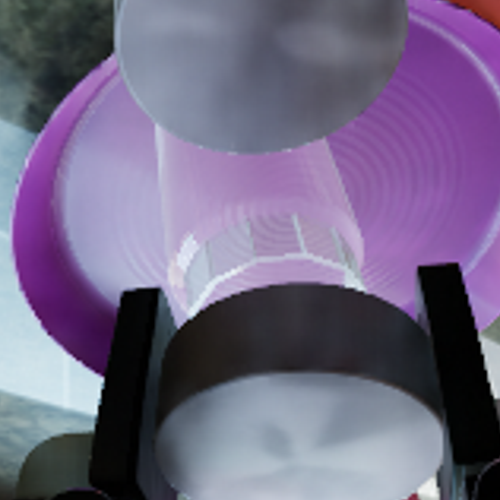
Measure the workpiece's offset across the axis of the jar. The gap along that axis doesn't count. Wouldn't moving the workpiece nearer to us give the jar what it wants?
No
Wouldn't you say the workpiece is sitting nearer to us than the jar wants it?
Yes
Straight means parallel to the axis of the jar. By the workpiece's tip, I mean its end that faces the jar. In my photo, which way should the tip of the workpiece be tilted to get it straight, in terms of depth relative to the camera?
Toward the camera
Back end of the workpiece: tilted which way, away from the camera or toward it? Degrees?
Toward the camera, 4.2°
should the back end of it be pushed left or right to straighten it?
right
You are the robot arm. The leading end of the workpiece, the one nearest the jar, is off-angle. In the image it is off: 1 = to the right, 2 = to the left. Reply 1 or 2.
1
